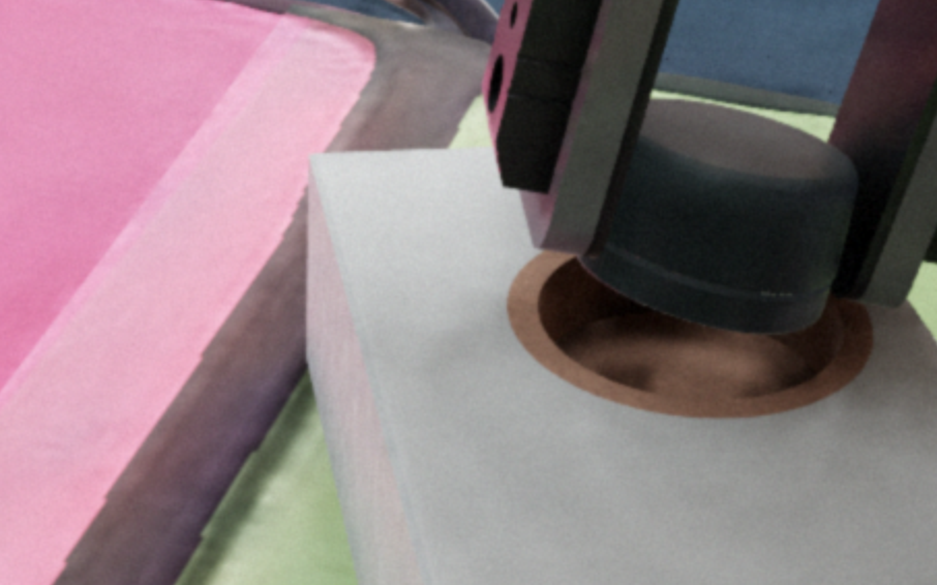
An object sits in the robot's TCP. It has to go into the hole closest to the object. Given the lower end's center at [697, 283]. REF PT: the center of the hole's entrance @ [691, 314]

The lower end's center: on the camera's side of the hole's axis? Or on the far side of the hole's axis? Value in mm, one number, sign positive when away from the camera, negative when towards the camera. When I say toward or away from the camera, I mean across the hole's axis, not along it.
0.5

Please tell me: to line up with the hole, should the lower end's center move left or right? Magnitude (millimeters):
left, 0.3 mm

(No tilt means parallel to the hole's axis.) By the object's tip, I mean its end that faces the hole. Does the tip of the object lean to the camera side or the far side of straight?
It leans to the camera side, by 11°.

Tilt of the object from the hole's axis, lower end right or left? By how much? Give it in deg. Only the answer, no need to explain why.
left, 7°

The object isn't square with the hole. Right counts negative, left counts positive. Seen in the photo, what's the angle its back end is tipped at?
-7°

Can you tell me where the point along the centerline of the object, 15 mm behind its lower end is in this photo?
[729, 160]

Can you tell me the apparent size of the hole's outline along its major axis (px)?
306 px

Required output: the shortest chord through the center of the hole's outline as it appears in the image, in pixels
158 px

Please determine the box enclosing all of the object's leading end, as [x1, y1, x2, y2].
[572, 233, 821, 337]

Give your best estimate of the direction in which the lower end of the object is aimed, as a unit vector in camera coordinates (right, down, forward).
[-0.24, 0.92, 0.32]

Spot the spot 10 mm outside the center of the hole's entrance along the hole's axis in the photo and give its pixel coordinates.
[700, 238]

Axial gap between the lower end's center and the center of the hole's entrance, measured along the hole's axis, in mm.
3.9 mm

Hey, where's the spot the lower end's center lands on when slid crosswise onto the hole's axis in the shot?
[694, 285]

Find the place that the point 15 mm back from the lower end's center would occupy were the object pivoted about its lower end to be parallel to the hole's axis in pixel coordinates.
[711, 166]

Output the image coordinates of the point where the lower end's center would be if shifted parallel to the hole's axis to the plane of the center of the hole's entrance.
[693, 312]

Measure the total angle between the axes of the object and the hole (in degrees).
13°
